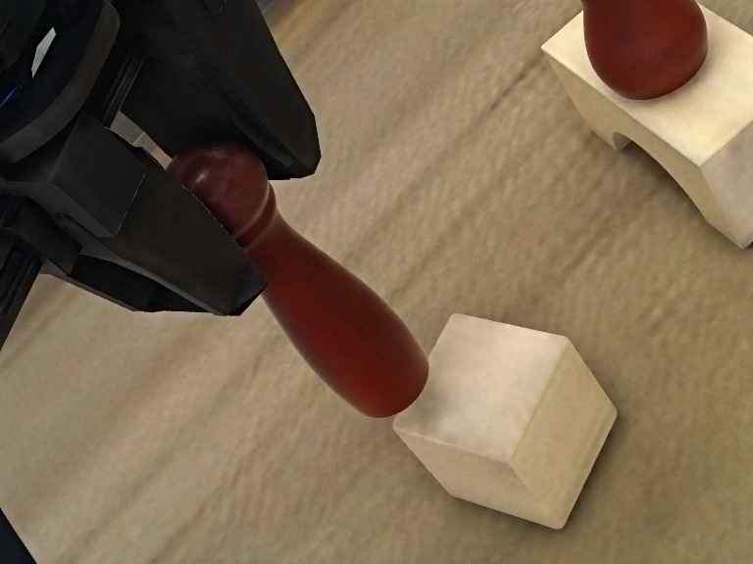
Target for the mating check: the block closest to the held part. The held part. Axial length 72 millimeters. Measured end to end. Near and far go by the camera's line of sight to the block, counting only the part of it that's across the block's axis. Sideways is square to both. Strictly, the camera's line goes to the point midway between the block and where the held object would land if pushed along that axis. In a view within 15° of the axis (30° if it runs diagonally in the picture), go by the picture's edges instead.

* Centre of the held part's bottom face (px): (390, 379)
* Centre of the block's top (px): (476, 381)
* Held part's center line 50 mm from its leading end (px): (257, 238)
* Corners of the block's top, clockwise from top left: (450, 309), (568, 334), (505, 460), (387, 426)
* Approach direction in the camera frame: [0.48, 0.55, 0.68]
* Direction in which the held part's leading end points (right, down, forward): [0.47, 0.54, 0.70]
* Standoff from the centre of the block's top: 9.1 mm
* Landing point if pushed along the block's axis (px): (411, 402)
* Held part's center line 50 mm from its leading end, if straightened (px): (254, 233)

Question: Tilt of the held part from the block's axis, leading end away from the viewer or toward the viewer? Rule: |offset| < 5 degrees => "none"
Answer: none

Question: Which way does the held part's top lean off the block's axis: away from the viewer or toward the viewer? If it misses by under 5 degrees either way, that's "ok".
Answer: ok
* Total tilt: 2 degrees
